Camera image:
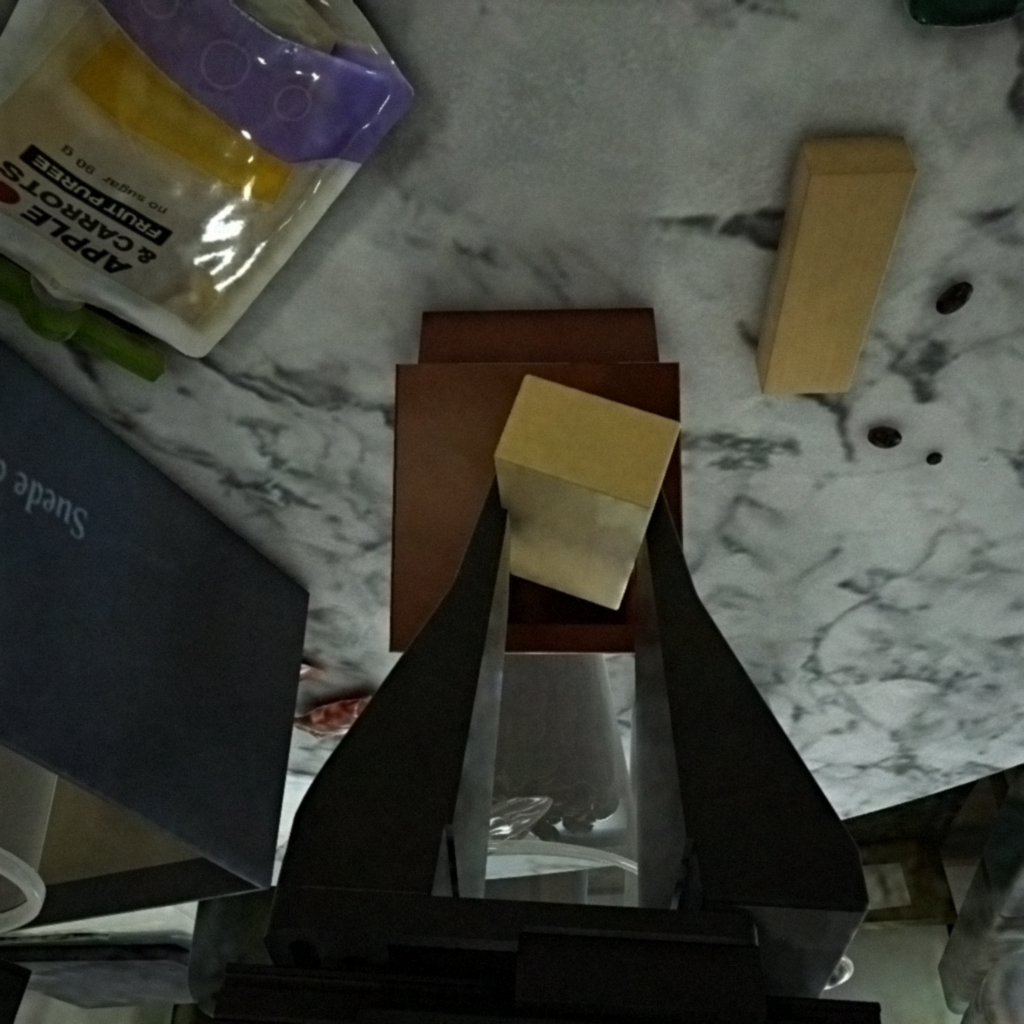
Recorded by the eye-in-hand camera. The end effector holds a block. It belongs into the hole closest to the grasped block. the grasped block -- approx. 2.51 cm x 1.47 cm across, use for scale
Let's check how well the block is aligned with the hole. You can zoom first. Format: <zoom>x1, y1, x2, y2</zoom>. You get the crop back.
<zoom>440, 340, 750, 650</zoom>
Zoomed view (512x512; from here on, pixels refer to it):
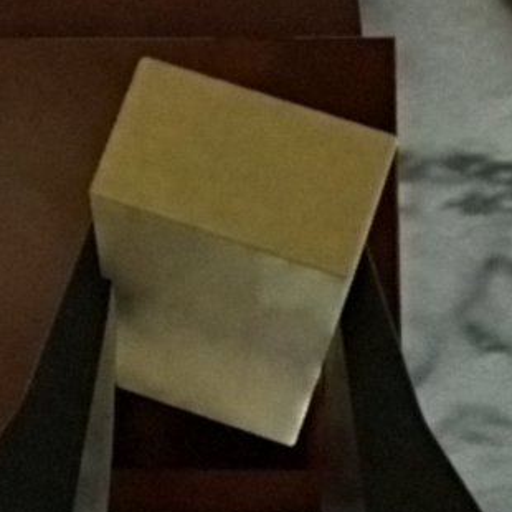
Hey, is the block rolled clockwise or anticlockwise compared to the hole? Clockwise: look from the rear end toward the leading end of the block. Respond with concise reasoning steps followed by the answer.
Across its leading end, its midline runs from (133, 336) to (310, 397)
Matched to the hole, that would run from (127, 366) to (314, 367)
So it's rolled about 19° clockwise
Answer: Clockwise
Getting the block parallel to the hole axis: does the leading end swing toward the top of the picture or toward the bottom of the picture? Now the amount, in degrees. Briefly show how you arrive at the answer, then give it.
Leading end at (221, 366)
50 mm back along its center line: (234, 248)
If it were straight, that would be at (233, 320)
The difference has a component of 73.3 px toward the top of the picture
At about 9.47 px/mm, that's 73.3 / 9.47 = 7.7 mm
Its rear end leans asin(7.7 / 50) = 9° that way, so its leading end points toward the bottom of the picture
Answer: Up, 9°
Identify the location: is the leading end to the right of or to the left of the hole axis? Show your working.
Leading end at (221, 366), hole at (209, 394)
Gap along the axis ≈ 5.3 mm
Pushed straight in, it lands at (220, 370)
Its miss has a component of 10.6 px to the right
Scale that way ≈ 7.29 px/mm
Offset = 10.6 / 7.29 = 1.5 mm
Answer: Right
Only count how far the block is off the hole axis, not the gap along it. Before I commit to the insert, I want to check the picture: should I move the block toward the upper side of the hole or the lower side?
Move it toward the lower side in the picture.
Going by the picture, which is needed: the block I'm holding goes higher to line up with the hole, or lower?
lower
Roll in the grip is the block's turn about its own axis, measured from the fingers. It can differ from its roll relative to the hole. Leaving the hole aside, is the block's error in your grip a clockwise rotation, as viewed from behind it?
Yes
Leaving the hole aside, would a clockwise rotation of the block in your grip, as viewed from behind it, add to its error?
Yes
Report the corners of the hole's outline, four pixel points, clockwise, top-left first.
(98, 320), (321, 321), (323, 469), (97, 469)
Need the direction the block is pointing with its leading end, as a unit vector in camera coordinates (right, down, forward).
[0.03, 0.30, 0.95]
